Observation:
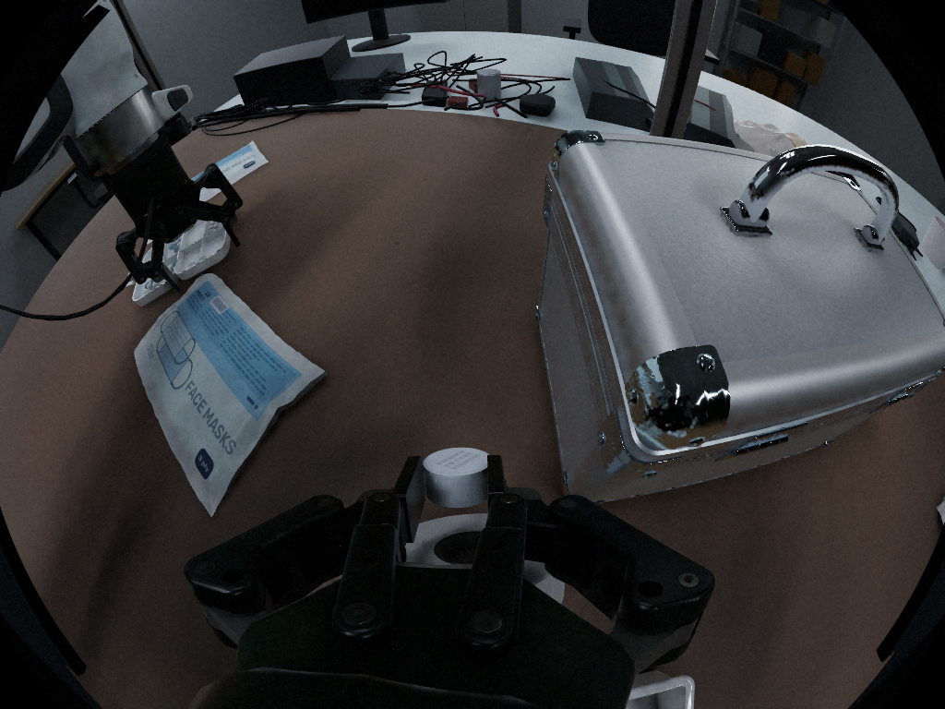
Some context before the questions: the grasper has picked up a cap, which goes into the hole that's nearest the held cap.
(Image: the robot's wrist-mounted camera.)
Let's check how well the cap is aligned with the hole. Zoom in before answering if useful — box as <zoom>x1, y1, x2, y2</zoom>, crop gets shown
<zoom>370, 430, 530, 590</zoom>
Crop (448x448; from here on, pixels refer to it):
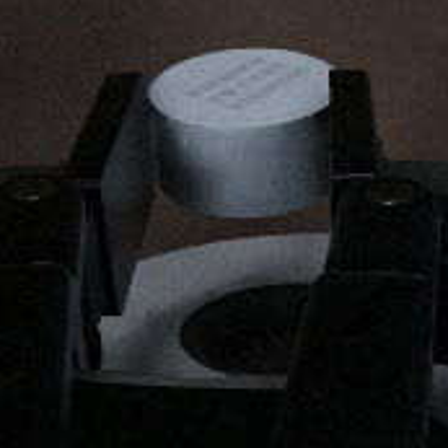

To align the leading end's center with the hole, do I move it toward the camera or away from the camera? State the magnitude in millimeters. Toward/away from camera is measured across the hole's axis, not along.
away, 0.6 mm

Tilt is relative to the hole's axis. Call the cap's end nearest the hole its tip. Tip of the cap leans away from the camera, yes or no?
Yes

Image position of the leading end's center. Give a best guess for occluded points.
(251, 170)

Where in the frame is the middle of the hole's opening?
(288, 327)

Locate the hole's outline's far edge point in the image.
(284, 287)

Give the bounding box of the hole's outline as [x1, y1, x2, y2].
[190, 287, 385, 375]

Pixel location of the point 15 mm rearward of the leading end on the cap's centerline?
(245, 86)

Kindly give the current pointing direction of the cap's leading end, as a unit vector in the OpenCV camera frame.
[0.05, 0.99, 0.13]

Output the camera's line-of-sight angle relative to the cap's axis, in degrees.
62°

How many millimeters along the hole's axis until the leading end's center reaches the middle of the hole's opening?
29.5 mm

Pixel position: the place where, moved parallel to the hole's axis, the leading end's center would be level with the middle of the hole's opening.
(262, 331)

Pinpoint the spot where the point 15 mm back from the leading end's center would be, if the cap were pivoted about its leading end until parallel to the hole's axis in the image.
(245, 81)
